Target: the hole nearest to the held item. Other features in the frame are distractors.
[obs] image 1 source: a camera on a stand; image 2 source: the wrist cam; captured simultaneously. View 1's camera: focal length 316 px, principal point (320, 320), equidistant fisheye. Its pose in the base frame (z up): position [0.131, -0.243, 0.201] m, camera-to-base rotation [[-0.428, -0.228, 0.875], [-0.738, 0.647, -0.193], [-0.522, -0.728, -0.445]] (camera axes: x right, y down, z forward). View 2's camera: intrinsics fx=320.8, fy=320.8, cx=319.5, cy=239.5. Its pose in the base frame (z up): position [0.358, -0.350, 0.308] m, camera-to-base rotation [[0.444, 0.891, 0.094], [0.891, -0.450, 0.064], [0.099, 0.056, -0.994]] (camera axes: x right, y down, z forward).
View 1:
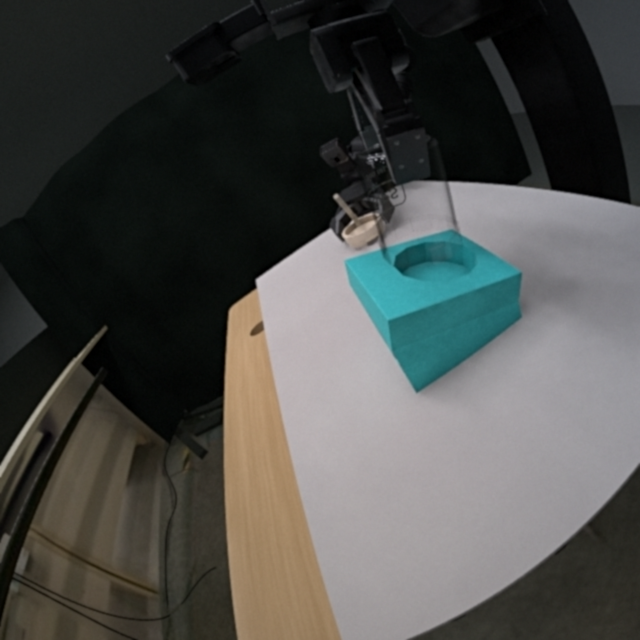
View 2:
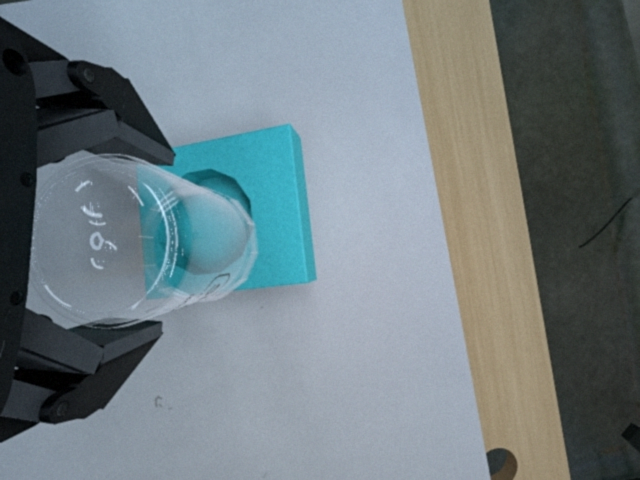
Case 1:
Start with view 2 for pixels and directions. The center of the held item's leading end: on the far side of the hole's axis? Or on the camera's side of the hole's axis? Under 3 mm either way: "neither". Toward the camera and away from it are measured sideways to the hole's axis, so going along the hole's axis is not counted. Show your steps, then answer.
View 2: leading end at (204, 245), hole at (203, 221)
View 1: leading end at (422, 247), hole at (435, 259)
Let g be the gap along the axis, d the offset away from view 2's camera, and s the offset downward in view 2
s ≈ 16.2 mm
In view 2 it looks -3.7 mm out along the axis: 0.53 g + 0.85 d - 0.05 s = -3.7
In view 1 it looks 11.5 mm out along the axis: 0.89 g + 0.12 d + 0.44 s = 11.5
Solving: g = 5.9 mm, d = -7.1 mm
Final answer: camera's side

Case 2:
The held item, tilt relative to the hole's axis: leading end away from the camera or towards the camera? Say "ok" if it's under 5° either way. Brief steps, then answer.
Leading end at (204, 245)
50 mm back along its center line: (165, 243)
If it were straight, that would be at (153, 242)
The difference has a component of 10.8 px towards the camera
At about 1.62 px/mm, that's 10.8 / 1.62 = 6.7 mm
Its rear end leans asin(6.7 / 50) = 8° that way, so its leading end points away from the camera
Final answer: away

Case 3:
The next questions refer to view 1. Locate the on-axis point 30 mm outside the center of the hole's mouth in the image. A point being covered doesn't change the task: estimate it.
(433, 227)

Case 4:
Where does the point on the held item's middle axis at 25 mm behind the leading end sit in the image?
(416, 222)

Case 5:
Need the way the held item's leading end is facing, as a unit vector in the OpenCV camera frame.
[0.37, 0.75, 0.55]

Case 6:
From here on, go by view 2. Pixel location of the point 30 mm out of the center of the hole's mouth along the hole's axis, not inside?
(176, 217)

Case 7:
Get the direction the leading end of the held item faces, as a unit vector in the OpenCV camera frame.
[0.07, 0.04, 1.00]

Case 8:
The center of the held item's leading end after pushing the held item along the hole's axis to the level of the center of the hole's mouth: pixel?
(209, 245)

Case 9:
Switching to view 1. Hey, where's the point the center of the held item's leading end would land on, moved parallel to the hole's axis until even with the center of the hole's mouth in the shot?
(423, 252)
